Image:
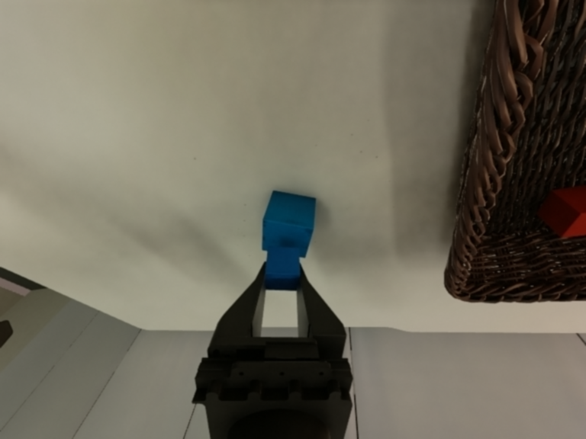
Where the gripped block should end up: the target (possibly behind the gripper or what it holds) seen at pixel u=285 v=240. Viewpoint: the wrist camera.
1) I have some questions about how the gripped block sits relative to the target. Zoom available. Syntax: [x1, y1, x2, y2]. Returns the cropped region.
[230, 180, 340, 290]
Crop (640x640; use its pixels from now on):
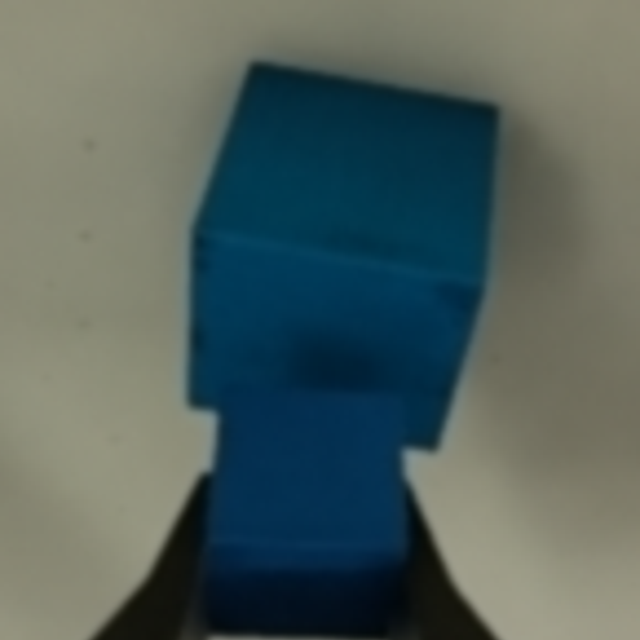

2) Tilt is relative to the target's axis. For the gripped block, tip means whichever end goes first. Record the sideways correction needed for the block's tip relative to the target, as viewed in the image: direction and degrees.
Right, 8°

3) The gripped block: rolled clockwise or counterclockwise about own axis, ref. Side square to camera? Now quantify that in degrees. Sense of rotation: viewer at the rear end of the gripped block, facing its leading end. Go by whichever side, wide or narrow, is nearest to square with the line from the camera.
2° clockwise
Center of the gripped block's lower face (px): (306, 441)
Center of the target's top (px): (323, 352)
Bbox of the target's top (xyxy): [183, 229, 489, 457]
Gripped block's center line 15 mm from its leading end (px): (303, 519)
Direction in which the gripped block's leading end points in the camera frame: [-0.01, -0.69, 0.72]
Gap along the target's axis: 18.1 mm
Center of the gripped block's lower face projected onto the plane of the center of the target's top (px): (323, 360)
